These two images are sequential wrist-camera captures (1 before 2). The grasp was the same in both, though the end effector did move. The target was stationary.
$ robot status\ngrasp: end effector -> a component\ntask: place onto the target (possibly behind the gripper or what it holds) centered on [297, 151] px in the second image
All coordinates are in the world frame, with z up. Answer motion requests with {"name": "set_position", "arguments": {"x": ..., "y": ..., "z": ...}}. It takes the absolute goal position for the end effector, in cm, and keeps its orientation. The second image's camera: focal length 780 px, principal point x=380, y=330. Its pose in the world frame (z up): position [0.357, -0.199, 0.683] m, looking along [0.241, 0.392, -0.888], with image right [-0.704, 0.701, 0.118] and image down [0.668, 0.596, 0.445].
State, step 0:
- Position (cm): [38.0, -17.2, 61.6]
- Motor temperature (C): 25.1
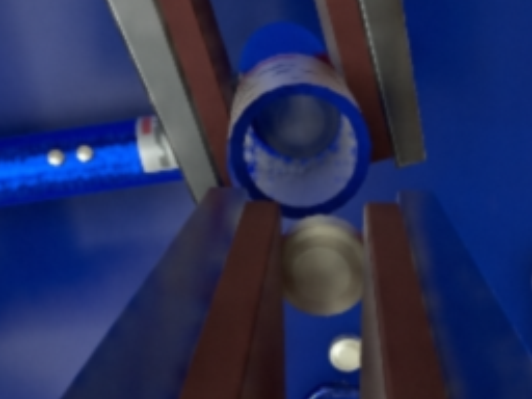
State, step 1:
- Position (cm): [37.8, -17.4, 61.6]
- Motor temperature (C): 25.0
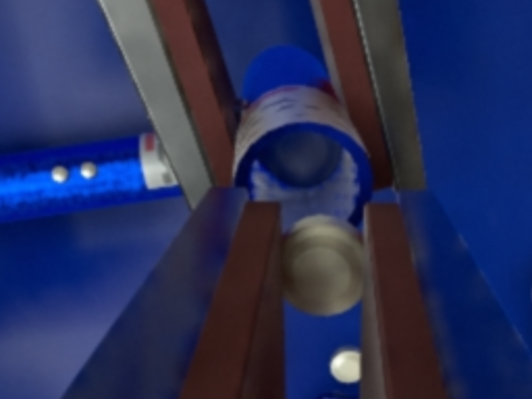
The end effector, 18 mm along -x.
{"name": "set_position", "arguments": {"x": 36.0, "y": -17.4, "z": 61.6}}

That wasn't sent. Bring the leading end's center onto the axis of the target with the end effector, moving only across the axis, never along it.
{"name": "set_position", "arguments": {"x": 37.5, "y": -18.0, "z": 61.6}}

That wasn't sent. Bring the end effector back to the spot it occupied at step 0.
{"name": "set_position", "arguments": {"x": 38.0, "y": -17.2, "z": 61.6}}
